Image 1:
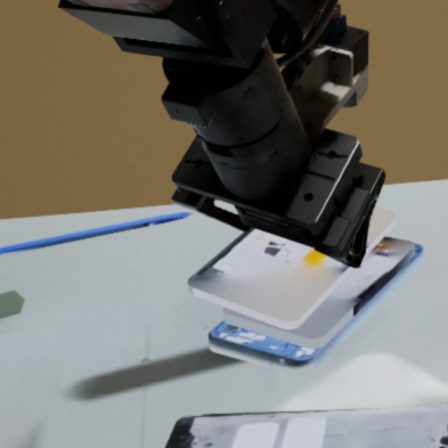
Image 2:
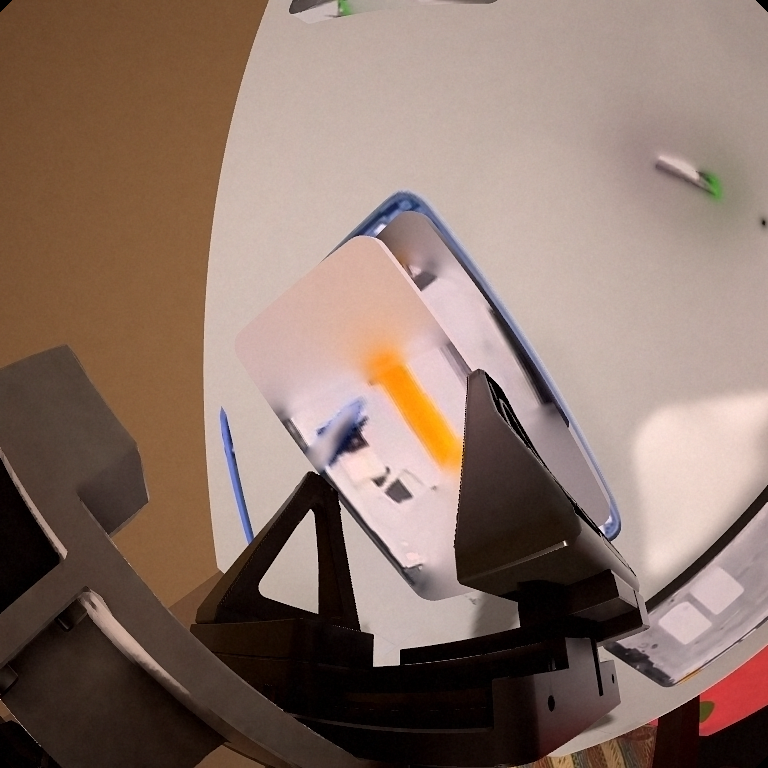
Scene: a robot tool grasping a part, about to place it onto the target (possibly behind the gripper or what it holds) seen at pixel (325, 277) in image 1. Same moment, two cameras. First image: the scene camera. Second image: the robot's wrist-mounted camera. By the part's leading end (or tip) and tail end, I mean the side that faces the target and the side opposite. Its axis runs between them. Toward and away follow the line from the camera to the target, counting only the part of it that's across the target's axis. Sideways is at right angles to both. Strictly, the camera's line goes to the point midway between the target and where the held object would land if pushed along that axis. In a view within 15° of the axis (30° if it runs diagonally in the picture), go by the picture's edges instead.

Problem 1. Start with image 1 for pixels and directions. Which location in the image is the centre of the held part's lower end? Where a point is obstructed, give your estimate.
(299, 252)
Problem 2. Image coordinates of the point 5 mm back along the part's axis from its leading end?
(299, 246)
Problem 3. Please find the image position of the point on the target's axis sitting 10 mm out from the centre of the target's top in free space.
(324, 263)
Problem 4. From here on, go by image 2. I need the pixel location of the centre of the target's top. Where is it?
(451, 407)
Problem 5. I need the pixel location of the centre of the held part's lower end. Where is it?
(404, 442)
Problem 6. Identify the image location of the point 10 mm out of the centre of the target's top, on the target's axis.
(442, 416)
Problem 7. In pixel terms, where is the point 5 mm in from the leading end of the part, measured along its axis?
(399, 448)
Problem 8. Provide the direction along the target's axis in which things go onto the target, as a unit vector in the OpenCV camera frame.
[0.49, -0.28, 0.82]
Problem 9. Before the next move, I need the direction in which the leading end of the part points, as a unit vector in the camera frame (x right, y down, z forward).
[0.36, -0.29, 0.89]
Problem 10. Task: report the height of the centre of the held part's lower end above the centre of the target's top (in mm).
14.7 mm
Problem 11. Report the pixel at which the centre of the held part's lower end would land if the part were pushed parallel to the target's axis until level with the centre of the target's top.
(419, 428)
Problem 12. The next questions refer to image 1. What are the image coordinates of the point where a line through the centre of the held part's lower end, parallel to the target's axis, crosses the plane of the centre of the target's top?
(300, 273)
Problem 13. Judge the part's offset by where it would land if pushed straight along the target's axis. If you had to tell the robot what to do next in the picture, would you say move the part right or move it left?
I'd say move it right.
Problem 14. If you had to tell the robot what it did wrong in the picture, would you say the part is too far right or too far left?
I'd say it's too far left.
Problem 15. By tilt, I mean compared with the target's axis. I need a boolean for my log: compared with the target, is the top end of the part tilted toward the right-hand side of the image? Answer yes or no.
yes
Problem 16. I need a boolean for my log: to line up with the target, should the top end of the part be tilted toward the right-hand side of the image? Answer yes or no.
no
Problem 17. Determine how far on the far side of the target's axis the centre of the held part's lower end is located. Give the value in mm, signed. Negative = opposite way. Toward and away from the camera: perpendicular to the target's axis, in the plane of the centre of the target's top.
8.3
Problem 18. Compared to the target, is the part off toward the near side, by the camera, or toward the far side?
Toward the far side, 8.3 mm.
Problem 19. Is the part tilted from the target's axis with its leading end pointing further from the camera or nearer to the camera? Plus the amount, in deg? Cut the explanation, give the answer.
further, 7.8 degrees
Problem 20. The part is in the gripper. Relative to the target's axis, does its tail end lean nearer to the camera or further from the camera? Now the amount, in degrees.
nearer, 7.8 degrees
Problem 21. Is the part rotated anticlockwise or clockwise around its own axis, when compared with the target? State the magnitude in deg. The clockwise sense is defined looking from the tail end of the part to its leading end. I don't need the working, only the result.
anticlockwise, 0.8 degrees
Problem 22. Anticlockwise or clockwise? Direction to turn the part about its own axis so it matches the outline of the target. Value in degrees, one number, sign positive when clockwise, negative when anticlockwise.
0.8
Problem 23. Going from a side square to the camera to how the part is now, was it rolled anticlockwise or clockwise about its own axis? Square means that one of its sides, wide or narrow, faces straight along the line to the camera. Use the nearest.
clockwise
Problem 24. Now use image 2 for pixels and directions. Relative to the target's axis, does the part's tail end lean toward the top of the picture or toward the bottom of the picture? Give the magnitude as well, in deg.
down, 6.2 degrees
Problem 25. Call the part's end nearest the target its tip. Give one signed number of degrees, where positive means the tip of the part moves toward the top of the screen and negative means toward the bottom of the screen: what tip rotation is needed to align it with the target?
-6.2
